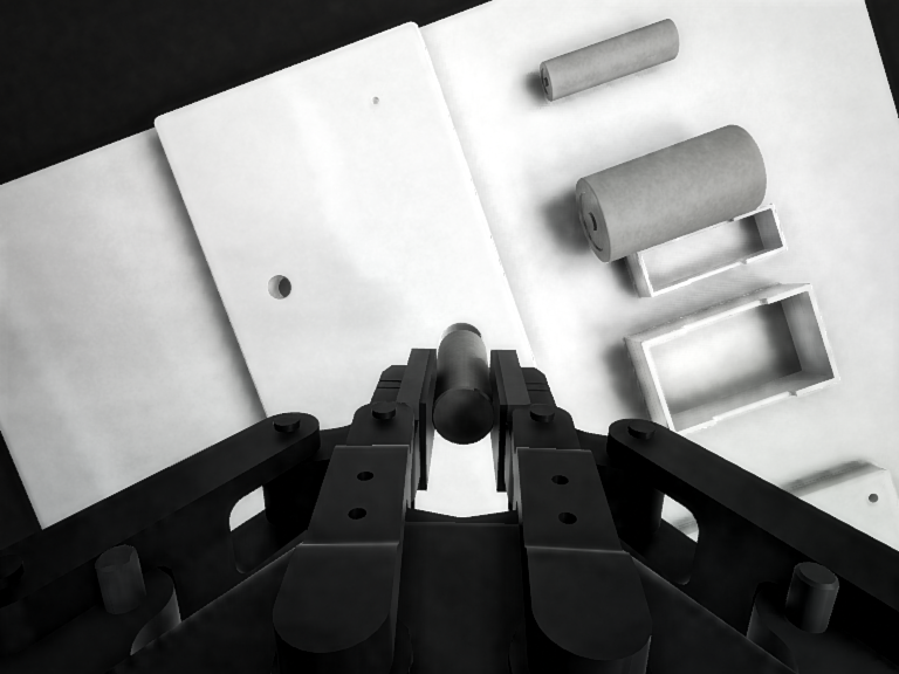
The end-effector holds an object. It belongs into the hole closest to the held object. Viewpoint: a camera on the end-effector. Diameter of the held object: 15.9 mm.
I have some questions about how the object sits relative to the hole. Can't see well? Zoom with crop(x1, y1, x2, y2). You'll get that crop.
crop(390, 310, 520, 440)
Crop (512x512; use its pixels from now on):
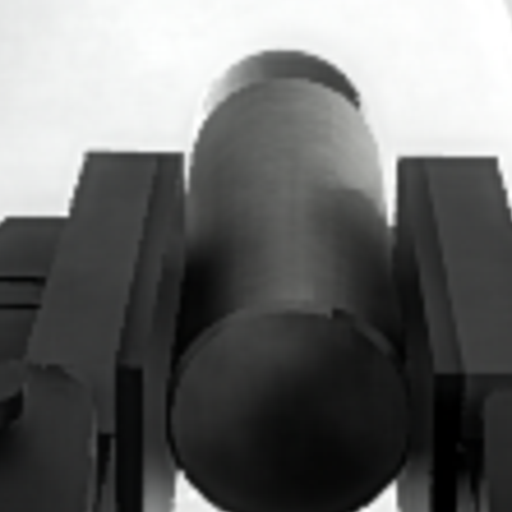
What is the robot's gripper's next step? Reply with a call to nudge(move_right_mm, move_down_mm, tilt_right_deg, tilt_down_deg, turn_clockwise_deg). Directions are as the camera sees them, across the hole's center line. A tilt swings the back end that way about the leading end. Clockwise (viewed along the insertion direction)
nudge(0.1, 0.1, 0, -13, 0)
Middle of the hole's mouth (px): [282, 136]
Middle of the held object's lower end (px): [285, 167]
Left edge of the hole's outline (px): [195, 136]
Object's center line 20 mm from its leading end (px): [287, 253]
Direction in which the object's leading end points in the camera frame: [0.01, -0.30, 0.95]
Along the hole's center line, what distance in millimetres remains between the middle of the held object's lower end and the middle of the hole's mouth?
Can't tell exactly when looking along the axis: roughly 22 to 45 mm. A side view would help.
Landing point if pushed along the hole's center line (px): [281, 134]
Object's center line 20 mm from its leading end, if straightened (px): [288, 195]
